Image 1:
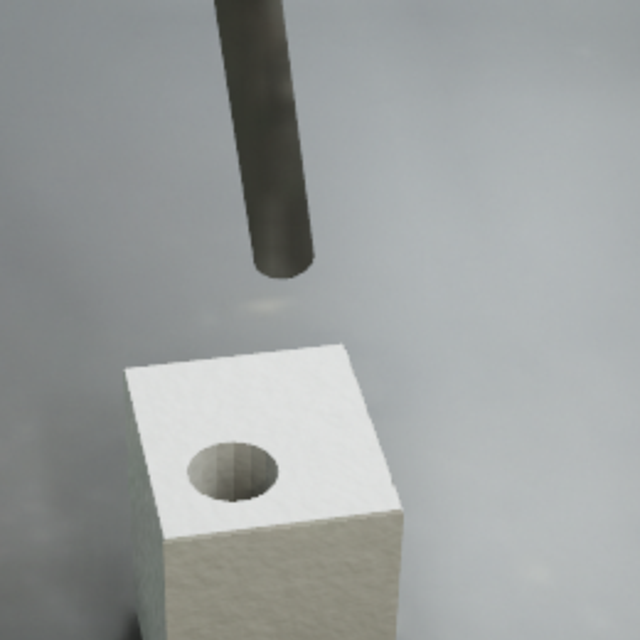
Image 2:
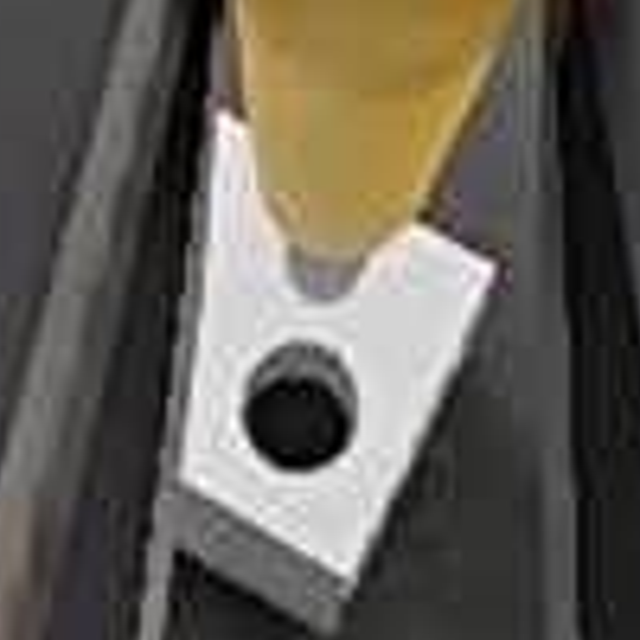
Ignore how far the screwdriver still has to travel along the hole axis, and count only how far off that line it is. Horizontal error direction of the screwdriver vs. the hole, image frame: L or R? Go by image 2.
R
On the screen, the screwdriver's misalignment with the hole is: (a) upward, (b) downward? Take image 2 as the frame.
(a) upward
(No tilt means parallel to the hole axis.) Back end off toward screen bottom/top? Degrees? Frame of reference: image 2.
Toward screen bottom, 8°
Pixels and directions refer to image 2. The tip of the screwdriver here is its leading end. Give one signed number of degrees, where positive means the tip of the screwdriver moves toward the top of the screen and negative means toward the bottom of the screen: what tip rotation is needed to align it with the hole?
-8
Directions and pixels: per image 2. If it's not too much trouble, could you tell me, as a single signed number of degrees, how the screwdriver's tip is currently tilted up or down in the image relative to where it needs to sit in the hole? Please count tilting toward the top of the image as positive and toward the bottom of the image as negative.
+8°
